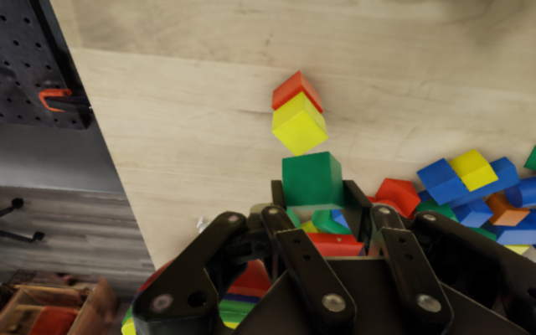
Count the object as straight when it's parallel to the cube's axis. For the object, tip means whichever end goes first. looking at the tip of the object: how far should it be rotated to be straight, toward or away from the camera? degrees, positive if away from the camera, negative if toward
+34°
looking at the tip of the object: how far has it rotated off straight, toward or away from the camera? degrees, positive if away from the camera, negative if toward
-34°
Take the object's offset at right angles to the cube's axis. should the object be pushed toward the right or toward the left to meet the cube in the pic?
toward the left
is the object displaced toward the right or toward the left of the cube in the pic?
toward the right
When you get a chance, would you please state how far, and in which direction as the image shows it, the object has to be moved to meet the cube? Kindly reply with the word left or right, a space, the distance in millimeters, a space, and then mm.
left 6.2 mm
